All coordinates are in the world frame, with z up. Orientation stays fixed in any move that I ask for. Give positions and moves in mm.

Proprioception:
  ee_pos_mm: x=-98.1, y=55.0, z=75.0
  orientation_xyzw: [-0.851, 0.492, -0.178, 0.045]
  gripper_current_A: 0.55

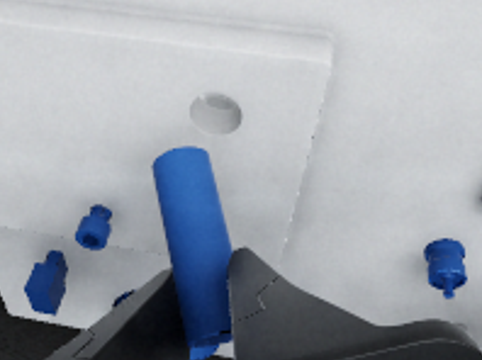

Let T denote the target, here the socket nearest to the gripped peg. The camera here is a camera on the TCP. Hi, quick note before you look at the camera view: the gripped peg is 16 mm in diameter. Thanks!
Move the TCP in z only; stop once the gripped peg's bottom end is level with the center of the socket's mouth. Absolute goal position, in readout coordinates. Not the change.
x=-98.1, y=55.0, z=43.8

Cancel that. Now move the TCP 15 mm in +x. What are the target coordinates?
x=-83.1, y=55.0, z=75.0
